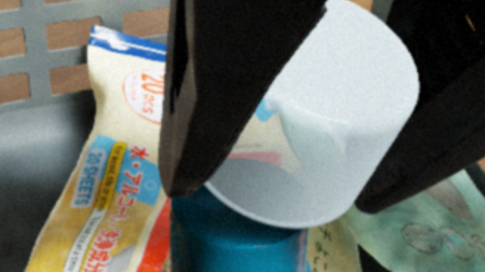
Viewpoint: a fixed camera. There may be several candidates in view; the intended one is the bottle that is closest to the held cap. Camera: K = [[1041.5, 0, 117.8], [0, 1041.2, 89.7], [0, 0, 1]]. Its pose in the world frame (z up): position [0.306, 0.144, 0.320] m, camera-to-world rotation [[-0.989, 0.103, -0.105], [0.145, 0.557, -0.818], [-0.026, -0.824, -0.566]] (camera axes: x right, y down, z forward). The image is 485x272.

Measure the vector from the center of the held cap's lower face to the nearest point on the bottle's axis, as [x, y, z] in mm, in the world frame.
[5.2, -0.5, 0.0]
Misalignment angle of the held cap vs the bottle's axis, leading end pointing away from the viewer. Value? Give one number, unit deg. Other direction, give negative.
9
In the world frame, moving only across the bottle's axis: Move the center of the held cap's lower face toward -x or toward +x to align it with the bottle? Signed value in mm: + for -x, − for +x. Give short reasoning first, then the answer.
Move to the right ≈ -5.1 mm, along [-0.96, 0.29, 0.00]
Move away from the viewer ≈ -1.0 mm, along [-0.29, -0.96, 0.00]
x: -5.1 × -0.96 + -1.0 × -0.29 = 5.2 mm
Final answer: -5.2
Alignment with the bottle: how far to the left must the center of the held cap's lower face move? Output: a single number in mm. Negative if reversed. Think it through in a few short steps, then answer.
Leading end at [271, 156], bottle at [240, 196]
Gap along the axis ≈ 9.2 mm
Pushed straight on, it lands at [268, 195]
Its miss has a component of 27.8 px to the right
Scale that way ≈ 5.44 px/mm
Offset = 27.8 / 5.44 = 5.1 mm
Final answer: 5.1
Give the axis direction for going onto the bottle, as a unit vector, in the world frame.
[0.00, 0.00, -1.00]
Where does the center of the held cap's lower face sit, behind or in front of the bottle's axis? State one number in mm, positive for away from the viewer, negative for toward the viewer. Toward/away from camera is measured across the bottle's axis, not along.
1.0
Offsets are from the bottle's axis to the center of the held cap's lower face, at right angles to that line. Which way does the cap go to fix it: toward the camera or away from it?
Toward the camera, 1.0 mm.
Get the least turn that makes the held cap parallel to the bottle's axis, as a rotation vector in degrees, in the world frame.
[13, 13, 0]
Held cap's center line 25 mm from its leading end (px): [321, 58]
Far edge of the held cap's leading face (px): [277, 94]
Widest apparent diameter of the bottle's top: 140 px
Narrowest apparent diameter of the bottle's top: 90 px
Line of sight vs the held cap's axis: 46°
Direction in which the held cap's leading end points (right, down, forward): [-0.23, 0.68, 0.69]
